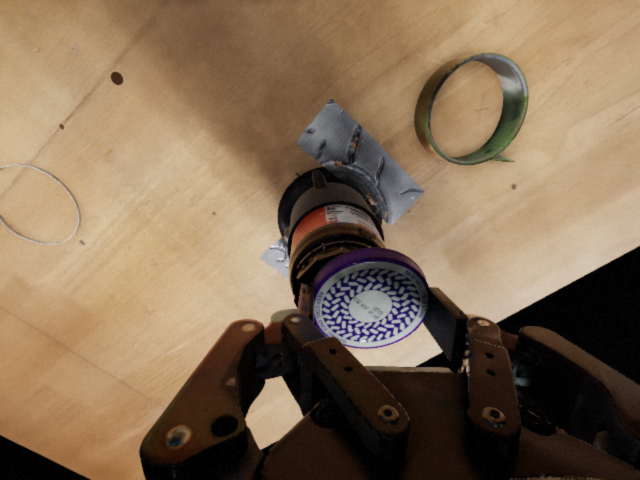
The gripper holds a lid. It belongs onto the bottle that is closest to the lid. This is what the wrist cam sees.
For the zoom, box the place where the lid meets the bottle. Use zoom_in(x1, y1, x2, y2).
zoom_in(250, 150, 520, 420)
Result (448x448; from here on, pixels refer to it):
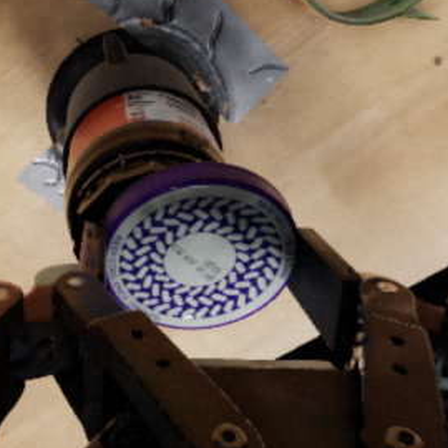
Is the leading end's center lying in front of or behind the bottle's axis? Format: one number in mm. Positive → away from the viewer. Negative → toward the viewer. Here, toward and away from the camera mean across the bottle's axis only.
-1
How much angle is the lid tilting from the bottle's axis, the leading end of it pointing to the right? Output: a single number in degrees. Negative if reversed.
1
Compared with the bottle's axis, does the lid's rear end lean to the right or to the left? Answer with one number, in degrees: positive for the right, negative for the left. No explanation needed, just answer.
-1
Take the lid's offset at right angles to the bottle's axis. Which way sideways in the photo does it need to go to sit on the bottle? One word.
left
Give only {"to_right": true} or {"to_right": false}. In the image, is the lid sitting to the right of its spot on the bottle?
{"to_right": true}
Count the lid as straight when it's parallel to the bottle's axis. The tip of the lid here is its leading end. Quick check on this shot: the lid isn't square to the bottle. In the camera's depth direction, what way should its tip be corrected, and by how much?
Away from the camera, 5°
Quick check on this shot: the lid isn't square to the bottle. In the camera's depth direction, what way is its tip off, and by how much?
Toward the camera, 5°
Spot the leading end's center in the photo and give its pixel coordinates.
[195, 243]
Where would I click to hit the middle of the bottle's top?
[156, 245]
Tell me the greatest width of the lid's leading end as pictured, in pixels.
195
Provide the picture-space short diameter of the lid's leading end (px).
149
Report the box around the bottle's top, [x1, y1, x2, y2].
[74, 171, 240, 309]
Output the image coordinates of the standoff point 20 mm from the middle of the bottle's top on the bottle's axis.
[162, 282]
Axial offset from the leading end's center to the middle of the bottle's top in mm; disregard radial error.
5 mm
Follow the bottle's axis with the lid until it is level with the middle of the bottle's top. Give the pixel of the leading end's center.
[193, 235]
